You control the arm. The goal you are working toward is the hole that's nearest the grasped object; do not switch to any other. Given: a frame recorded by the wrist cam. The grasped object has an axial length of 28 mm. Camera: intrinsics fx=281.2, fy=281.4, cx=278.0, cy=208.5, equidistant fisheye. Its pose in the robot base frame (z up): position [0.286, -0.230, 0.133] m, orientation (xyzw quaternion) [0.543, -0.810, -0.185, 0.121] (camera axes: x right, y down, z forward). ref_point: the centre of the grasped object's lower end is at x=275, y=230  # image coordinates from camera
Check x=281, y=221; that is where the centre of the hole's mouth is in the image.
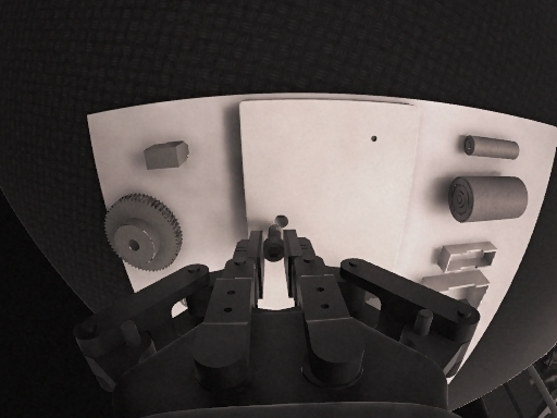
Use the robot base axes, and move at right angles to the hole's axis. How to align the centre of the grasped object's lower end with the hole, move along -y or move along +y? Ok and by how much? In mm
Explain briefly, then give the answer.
Move right ≈ 3.8 mm, along [-0.39, -0.92, 0.00]
Move farther from the camera ≈ -4.2 mm, along [-0.92, 0.39, 0.00]
y: 3.8 × -0.92 + -4.2 × 0.39 = -5.1 mm
Answer: 5.1 mm -y

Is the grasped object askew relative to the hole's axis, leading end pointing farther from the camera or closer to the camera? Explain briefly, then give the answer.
If it were straight, the grasped object would be seen about 30° from end-on
It's seen about 26° from end-on
Its tail end leans 30 - 26 = 4° closer to the camera, so its leading end points farther from the camera
Answer: Farther

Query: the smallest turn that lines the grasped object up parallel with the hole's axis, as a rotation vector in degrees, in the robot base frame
[-1, -4, 0]

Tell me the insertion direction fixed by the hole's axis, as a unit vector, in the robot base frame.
[0.00, 0.00, -1.00]

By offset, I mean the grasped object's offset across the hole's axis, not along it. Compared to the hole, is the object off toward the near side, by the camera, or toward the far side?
Toward the far side, 4.2 mm.

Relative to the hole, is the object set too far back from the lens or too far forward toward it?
Too far back from the lens, 4.2 mm.
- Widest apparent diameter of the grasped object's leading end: 13 px
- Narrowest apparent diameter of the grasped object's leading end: 11 px
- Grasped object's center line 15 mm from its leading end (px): x=274, y=241
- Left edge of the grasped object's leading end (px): x=268, y=229
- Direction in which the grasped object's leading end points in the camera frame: [0.01, -0.37, 0.93]
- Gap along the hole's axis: 3.5 mm
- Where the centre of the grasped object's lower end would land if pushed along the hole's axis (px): x=275, y=227
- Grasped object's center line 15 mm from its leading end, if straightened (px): x=274, y=242
